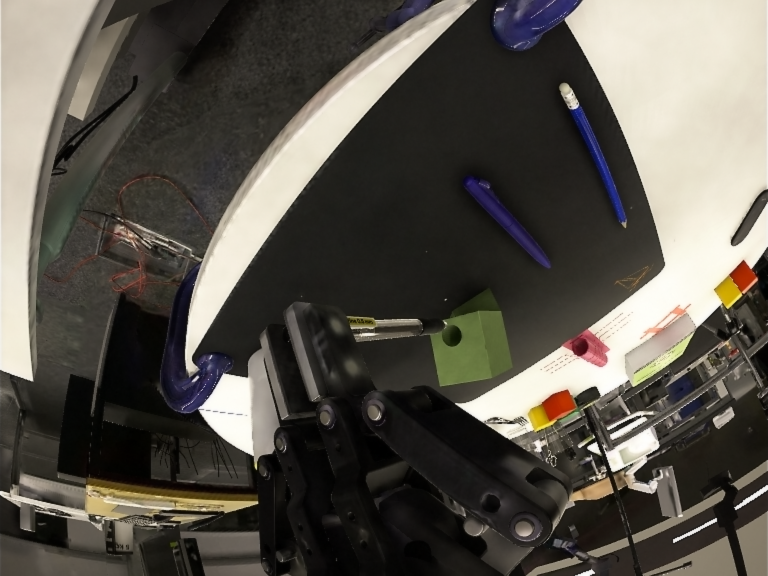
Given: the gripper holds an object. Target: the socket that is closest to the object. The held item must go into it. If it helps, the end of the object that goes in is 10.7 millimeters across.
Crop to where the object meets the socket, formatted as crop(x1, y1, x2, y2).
crop(380, 290, 480, 390)
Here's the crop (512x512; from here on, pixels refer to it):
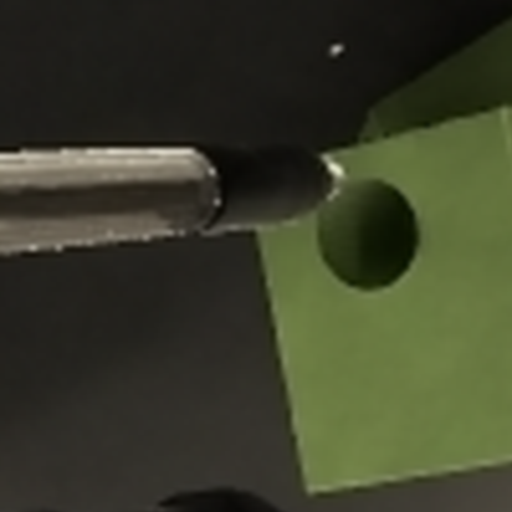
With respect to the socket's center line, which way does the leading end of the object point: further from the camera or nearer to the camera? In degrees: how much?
further, 1°
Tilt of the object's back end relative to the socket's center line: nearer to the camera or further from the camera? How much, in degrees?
nearer, 1°
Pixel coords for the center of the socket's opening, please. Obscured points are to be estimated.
(367, 234)
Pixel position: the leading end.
(334, 179)
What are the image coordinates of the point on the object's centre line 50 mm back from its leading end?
(137, 193)
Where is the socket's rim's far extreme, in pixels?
(317, 238)
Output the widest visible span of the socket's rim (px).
112 px
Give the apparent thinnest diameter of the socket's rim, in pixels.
100 px
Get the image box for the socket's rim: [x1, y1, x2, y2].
[317, 178, 418, 290]
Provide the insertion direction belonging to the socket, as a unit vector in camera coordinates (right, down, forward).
[0.59, 0.06, 0.81]
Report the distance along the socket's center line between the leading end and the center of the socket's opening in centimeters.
1.36 cm
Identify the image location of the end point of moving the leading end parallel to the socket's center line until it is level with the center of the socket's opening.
(376, 176)
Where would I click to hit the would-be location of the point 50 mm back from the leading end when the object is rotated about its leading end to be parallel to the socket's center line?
(132, 190)
